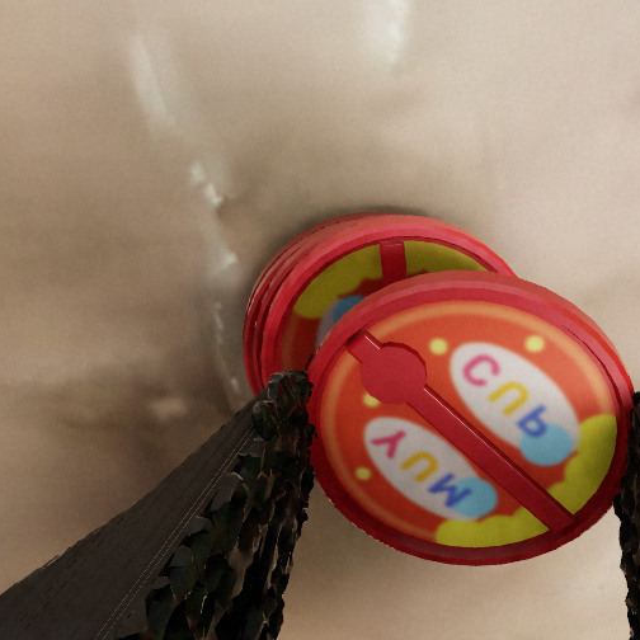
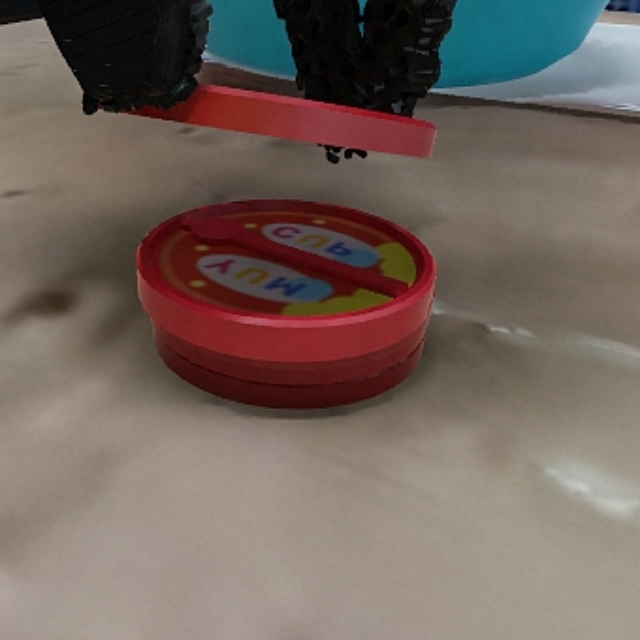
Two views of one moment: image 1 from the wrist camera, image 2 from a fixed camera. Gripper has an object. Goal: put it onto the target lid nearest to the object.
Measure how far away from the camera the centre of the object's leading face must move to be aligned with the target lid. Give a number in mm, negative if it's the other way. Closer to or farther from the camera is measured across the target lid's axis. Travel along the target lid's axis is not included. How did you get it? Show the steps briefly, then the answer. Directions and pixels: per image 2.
Image 2: leading end at (259, 131), target lid at (286, 249)
Image 1: leading end at (465, 422), target lid at (403, 360)
Let g be the gap along the axis, d the offset away from image 2's camera, and s the offset to the right in image 2
s ≈ -4.9 mm
In image 2 it looks 16.7 mm out along the axis: 0.92 g + 0.4 d + 0.01 s = 16.7
In image 1 it looks 5.8 mm across the axis (right is positive): -0.92 d - 0.38 s = 5.8
Solving: g = 20.1 mm, d = -4.3 mm
So: 4.3
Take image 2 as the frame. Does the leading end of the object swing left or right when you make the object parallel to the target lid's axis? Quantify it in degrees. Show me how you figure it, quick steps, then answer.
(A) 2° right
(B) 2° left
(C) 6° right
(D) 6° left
Leading end at (259, 131)
10 mm back along its center line: (269, 56)
If it were straight, that would be at (261, 56)
The difference has a component of 7.4 px right
At about 7.16 px/mm, that's 7.4 / 7.16 = 1.0 mm
Its rear end leans asin(1.0 / 10) = 6° that way, so its leading end points left
So: C
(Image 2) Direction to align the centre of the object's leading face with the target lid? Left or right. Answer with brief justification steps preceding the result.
Leading end at (259, 131), target lid at (286, 249)
Gap along the axis ≈ 20.1 mm
Pushed straight on, it lands at (256, 259)
Its miss has a component of 29.9 px left
Scale that way ≈ 6.05 px/mm
Offset = 29.9 / 6.05 = 4.9 mm
So: right
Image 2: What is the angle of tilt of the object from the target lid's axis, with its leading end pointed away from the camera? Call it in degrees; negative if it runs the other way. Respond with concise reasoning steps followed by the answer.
If it were straight, the object would be seen about 75° from end-on
It's seen about 89° from end-on
Its rear end leans 89 - 75 = 14° farther from the camera, so its leading end points closer to the camera
So: -14
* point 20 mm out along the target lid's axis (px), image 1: (423, 418)
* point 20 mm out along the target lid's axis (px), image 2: (293, 126)
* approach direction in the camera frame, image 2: [-0.03, 0.82, 0.58]
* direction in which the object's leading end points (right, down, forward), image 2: [-0.14, 0.92, 0.36]
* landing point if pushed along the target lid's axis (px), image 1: (439, 363)
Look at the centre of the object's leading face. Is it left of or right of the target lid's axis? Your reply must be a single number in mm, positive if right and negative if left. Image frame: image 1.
5.7
